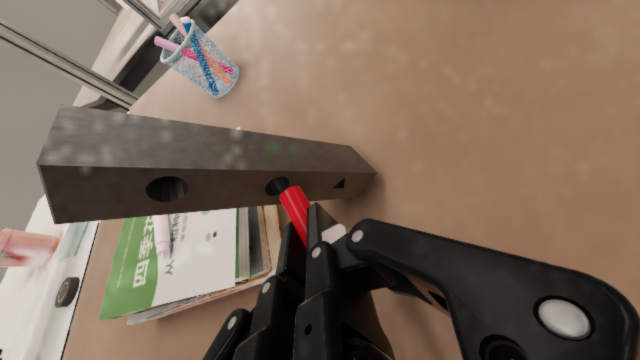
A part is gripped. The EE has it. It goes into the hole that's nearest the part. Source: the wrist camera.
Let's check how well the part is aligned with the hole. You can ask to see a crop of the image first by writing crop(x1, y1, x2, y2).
crop(250, 130, 350, 230)
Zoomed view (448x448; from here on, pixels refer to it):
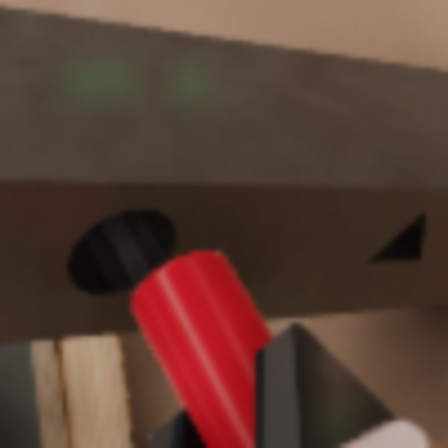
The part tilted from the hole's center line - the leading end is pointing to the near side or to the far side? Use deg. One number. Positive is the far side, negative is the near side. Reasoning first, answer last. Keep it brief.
Leading end at (176, 279)
20 mm back along its center line: (243, 398)
If it were straight, that would be at (241, 386)
The difference has a component of 14.8 px to the far side
At about 3.74 px/mm, that's 14.8 / 3.74 = 4.0 mm
Its tail end leans asin(4.0 / 20) = 12° that way, so its leading end points to the near side
=> -12
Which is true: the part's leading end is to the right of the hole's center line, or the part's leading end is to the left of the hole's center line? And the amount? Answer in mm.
4.7 mm right
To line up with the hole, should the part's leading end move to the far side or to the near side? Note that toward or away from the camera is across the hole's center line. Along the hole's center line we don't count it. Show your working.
Leading end at (176, 279), hole at (123, 252)
Gap along the axis ≈ 11.7 mm
Pushed straight in, it lands at (144, 224)
Its miss has a component of 14.0 px to the near side
Scale that way ≈ 4.33 px/mm
Offset = 14.0 / 4.33 = 3.2 mm
=> far side
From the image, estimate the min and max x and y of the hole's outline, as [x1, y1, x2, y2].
[67, 209, 175, 294]
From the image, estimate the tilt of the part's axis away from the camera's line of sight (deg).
65
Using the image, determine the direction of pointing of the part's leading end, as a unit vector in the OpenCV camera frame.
[-0.50, -0.77, 0.40]
